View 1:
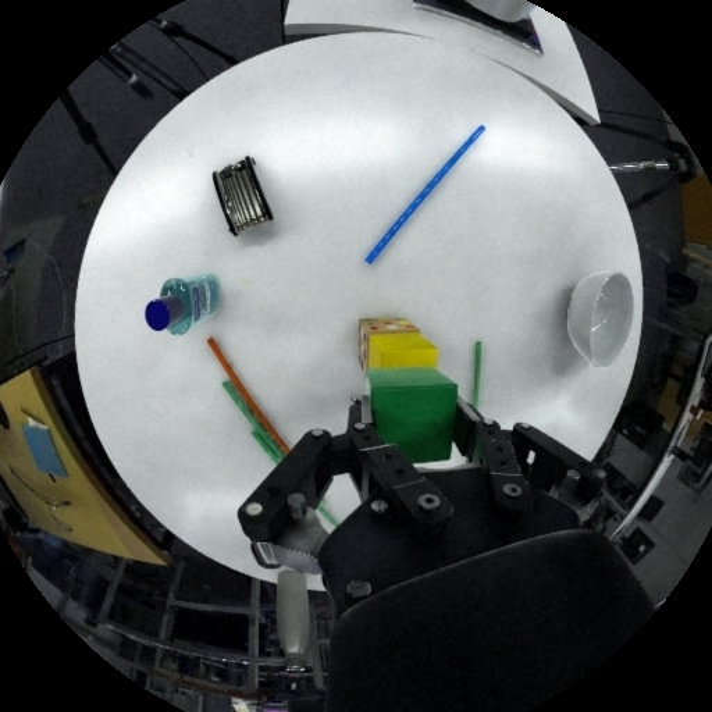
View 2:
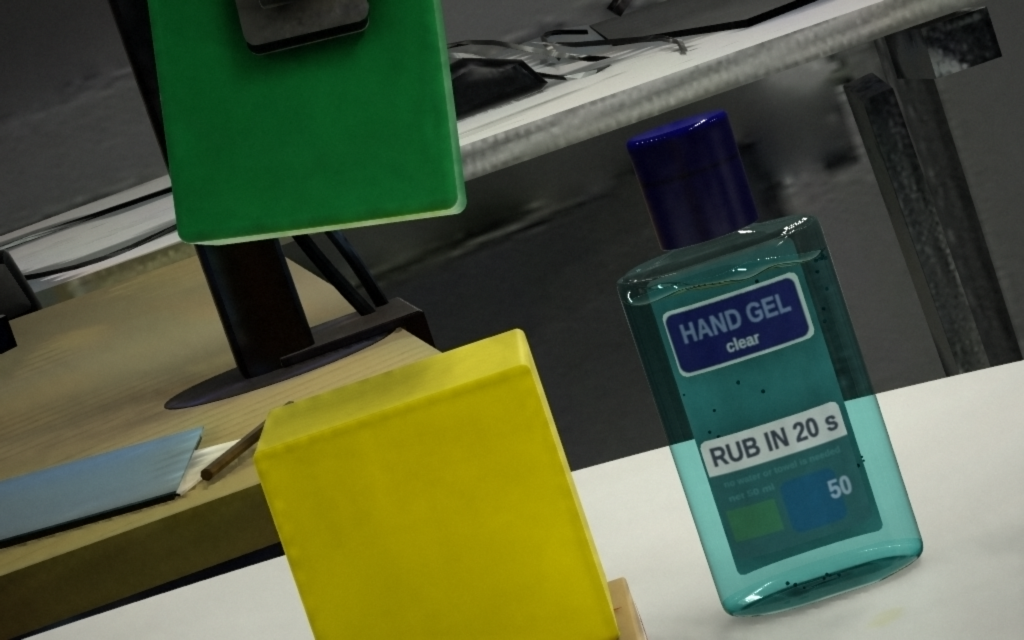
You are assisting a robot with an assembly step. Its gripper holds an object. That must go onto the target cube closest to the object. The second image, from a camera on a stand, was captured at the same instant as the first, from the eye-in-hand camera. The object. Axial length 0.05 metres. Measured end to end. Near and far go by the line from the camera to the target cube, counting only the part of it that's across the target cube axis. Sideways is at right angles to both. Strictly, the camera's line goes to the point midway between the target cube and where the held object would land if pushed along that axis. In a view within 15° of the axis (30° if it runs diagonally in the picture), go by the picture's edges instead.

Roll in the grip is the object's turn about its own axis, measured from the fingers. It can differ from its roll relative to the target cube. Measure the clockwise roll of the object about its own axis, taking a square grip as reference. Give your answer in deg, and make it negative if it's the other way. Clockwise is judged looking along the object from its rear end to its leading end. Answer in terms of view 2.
-1
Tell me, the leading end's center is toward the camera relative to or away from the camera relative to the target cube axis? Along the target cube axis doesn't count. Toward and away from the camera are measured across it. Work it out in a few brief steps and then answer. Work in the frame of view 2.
View 2: leading end at [328, 228], target cube at [391, 387]
View 1: leading end at [399, 399], target cube at [409, 378]
Let g be the gap along the axis, d the offset away from view 2's camera, and s the offset to the right in view 2
s ≈ -1.4 mm
In view 2 it looks 30.6 mm out along the axis: 0.99 g + 0.13 d = 30.6
In view 1 it looks -14.9 mm across the axis (right is positive): -0.84 d + 0.55 s = -14.9
Solving: g = 28.7 mm, d = 16.8 mm
Answer: away
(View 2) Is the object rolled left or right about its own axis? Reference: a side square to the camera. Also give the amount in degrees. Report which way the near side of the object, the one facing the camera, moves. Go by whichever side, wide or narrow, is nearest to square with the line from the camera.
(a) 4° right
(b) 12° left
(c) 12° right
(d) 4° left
d
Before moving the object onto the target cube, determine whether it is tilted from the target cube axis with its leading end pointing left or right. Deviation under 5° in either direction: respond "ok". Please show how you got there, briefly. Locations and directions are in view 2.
Leading end at [328, 228]
30 mm back along its center line: [307, 63]
If it were straight, that would be at [274, 70]
The difference has a component of 33.3 px right
At about 5.59 px/mm, that's 33.3 / 5.59 = 6.0 mm
Its rear end leans asin(6.0 / 30) = 12° that way, so its leading end points left
Answer: left
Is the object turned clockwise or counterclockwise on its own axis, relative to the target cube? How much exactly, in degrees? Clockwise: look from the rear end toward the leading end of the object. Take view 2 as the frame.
clockwise, 1°
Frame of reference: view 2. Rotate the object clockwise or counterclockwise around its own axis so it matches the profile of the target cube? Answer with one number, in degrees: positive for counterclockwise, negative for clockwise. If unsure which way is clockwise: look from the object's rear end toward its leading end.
1
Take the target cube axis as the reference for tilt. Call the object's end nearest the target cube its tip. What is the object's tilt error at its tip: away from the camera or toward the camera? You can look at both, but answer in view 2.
The tip is off by 6° toward the camera.
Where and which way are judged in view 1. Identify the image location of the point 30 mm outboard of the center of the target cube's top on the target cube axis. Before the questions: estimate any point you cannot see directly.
[422, 395]
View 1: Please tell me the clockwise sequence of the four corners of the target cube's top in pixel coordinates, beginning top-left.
[380, 351], [438, 348], [433, 401], [379, 407]
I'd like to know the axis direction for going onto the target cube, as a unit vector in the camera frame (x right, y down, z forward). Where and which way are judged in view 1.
[-0.15, -0.35, 0.93]
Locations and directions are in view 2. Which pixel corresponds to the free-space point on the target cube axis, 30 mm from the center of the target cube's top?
[336, 226]
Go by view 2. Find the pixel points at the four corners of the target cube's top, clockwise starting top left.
[264, 410], [523, 324], [529, 362], [249, 455]
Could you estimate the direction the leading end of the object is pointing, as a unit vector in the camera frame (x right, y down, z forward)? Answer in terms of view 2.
[0.13, 0.99, 0.01]
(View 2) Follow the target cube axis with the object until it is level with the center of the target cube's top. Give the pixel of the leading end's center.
[379, 378]
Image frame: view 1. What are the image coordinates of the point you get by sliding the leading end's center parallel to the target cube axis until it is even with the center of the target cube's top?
[389, 382]
